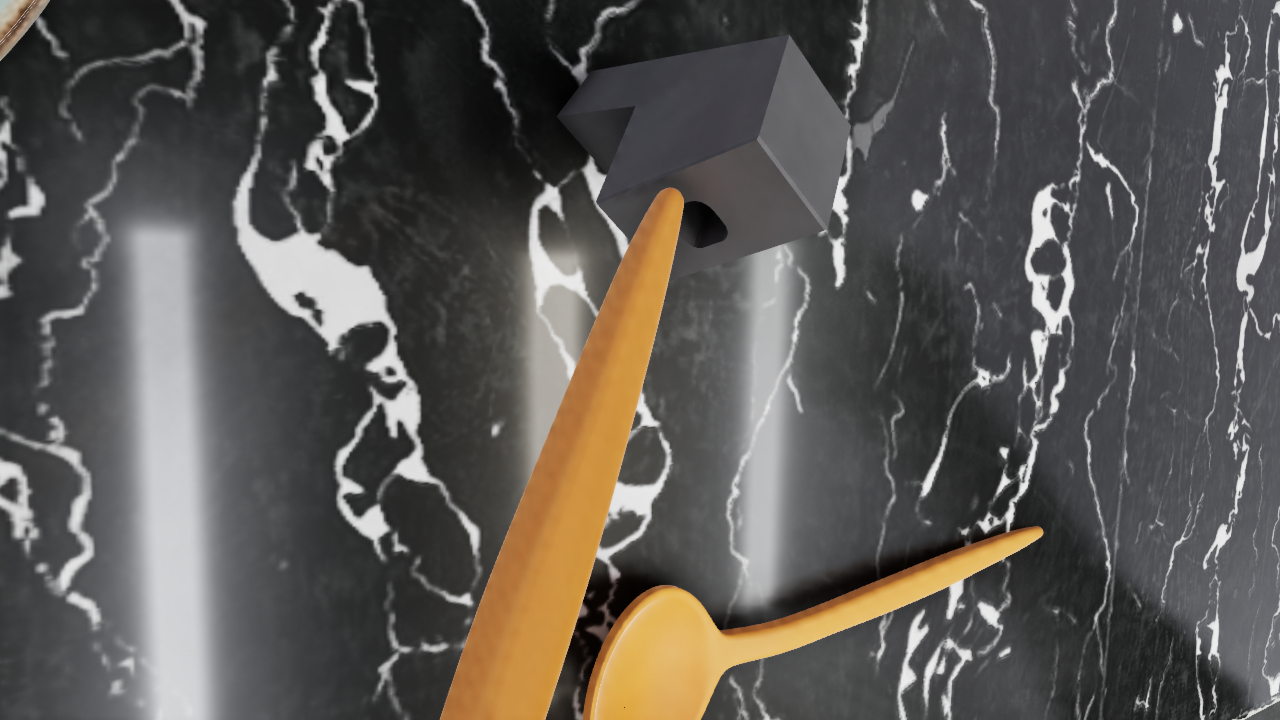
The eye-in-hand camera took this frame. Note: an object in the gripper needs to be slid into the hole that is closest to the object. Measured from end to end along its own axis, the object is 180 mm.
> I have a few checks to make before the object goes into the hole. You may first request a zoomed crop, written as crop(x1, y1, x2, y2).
crop(520, 0, 870, 350)
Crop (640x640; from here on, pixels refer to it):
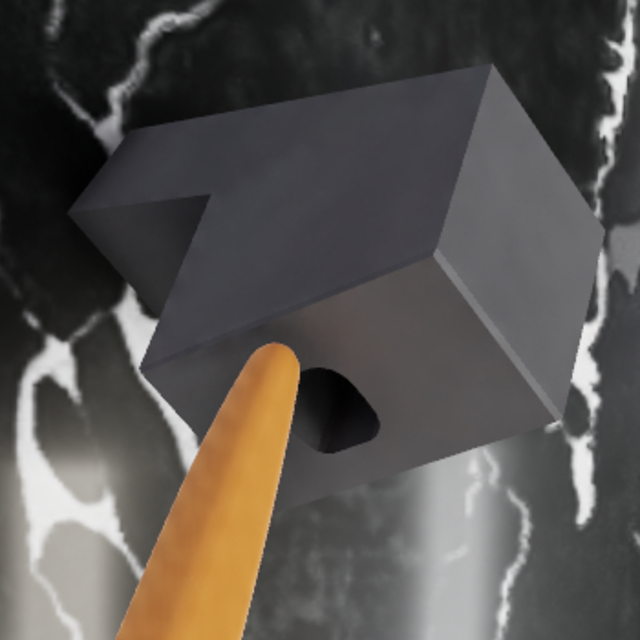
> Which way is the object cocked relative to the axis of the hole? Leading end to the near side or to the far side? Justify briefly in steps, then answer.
Leading end at [279, 352]
20 mm back along its center line: [228, 505]
If it were straight, that would be at [216, 528]
The difference has a component of 23.4 px to the near side
At about 8.36 px/mm, that's 23.4 / 8.36 = 2.8 mm
Its back end leans asin(2.8 / 20) = 8° that way, so its leading end points to the far side
Answer: far side
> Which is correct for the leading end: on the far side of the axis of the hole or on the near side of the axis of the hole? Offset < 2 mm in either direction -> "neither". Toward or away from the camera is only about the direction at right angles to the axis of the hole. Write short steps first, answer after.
Leading end at [279, 352], hole at [322, 411]
Gap along the axis ≈ 2.1 mm
Pushed straight in, it lands at [285, 335]
Its miss has a component of 59.7 px to the near side
Scale that way ≈ 8.3 px/mm
Offset = 59.7 / 8.3 = 7.2 mm
Answer: near side
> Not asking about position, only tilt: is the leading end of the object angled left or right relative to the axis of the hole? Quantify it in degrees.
left, 1°
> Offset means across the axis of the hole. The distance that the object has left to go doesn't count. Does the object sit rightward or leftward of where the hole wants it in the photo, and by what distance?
Leftward, 5.0 mm
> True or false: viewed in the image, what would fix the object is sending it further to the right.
True
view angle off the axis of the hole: 47°
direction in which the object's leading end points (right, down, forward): [0.22, -0.69, 0.69]
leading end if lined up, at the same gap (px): [316, 428]
